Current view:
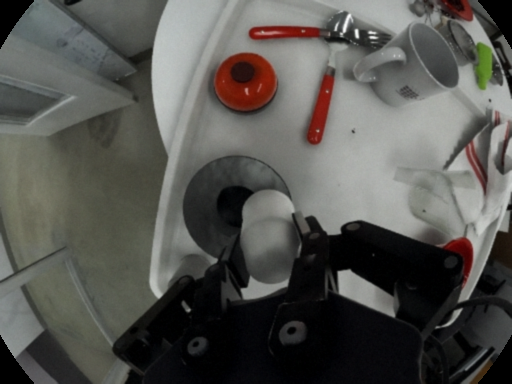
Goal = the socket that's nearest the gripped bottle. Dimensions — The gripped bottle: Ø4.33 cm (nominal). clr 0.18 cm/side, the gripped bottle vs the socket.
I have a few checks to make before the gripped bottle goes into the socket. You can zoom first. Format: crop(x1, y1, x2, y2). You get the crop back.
crop(180, 150, 350, 320)
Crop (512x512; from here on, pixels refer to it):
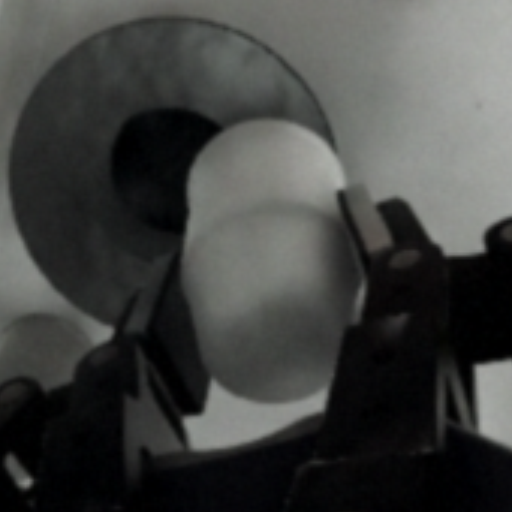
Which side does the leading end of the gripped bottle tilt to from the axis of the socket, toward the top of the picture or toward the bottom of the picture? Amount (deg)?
Up, 11 deg
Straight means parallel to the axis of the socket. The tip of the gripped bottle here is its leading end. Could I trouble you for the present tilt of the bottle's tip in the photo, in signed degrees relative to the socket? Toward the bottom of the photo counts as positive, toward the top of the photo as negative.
-11°
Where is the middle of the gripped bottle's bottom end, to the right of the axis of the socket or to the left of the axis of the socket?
Right
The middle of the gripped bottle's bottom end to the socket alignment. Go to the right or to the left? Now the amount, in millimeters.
Left, 27 mm
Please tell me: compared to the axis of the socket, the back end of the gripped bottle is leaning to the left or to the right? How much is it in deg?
Left, 1 deg
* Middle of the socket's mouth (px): [169, 189]
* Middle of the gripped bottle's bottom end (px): [266, 192]
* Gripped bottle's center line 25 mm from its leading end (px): [269, 236]
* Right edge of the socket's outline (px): [252, 189]
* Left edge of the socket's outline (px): [89, 188]
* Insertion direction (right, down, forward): [0.01, -0.14, 0.99]
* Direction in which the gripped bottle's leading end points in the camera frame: [0.03, -0.33, 0.94]
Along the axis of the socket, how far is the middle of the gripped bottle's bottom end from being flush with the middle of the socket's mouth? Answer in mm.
Unclear from this far: probably 1 to 20 mm. A closer look would help.
